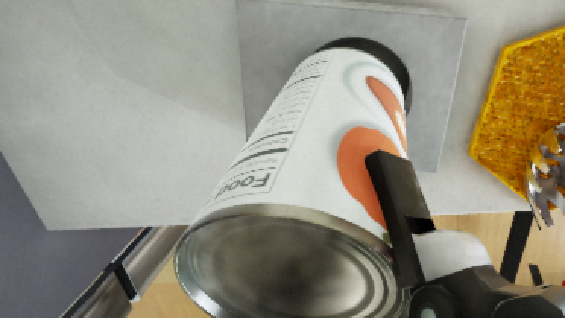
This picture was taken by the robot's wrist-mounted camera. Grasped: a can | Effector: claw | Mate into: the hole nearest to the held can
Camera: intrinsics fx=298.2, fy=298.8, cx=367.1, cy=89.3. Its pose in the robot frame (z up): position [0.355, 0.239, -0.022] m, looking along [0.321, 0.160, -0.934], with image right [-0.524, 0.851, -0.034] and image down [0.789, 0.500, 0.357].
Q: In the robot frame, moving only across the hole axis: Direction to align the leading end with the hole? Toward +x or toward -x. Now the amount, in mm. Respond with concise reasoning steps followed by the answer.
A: Move to the right ≈ 4.8 mm, along [-0.32, 0.95, 0.00]
Move further from the camera ≈ 0.2 mm, along [0.95, 0.32, 0.00]
x: 4.8 × -0.32 + 0.2 × 0.95 = -1.3 mm
Final answer: -x, 1.3 mm
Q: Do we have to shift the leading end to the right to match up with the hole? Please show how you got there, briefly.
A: Leading end at (345, 102), hole at (354, 95)
Gap along the axis ≈ 15.0 mm
Pushed straight in, it lands at (347, 93)
Its miss has a component of 7.1 px to the left
Scale that way ≈ 1.48 px/mm
Offset = 7.1 / 1.48 = 4.8 mm
Final answer: Yes
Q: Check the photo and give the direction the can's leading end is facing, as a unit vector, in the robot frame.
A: [-0.14, -0.03, -0.99]
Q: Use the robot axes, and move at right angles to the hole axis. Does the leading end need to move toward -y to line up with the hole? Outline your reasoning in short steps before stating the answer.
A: Move to the right ≈ 4.8 mm, along [-0.32, 0.95, 0.00]
Move further from the camera ≈ 0.2 mm, along [0.95, 0.32, 0.00]
y: 4.8 × 0.95 + 0.2 × 0.32 = 4.6 mm
Final answer: No
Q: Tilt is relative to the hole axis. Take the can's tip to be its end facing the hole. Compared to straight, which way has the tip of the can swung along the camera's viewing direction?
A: Toward the camera
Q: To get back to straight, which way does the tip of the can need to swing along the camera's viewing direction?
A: Away from the camera
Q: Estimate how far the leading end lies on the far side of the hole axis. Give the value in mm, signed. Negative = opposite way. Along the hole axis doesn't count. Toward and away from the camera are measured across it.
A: -0.2
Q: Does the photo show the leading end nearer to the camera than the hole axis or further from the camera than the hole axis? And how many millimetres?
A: Nearer, 0.2 mm
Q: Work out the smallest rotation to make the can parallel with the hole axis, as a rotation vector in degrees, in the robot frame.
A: [2, -8, 0]
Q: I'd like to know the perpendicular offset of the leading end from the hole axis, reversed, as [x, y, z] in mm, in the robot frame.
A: [-1.4, 4.6, 0.0]
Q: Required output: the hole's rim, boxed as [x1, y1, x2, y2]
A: [297, 37, 412, 145]
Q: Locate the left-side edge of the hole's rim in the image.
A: (296, 82)
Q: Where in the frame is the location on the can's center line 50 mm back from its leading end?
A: (330, 156)
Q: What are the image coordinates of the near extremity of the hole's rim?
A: (367, 38)
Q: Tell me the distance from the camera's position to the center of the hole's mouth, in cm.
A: 20.2 cm
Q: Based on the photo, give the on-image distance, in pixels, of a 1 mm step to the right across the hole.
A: 1.5
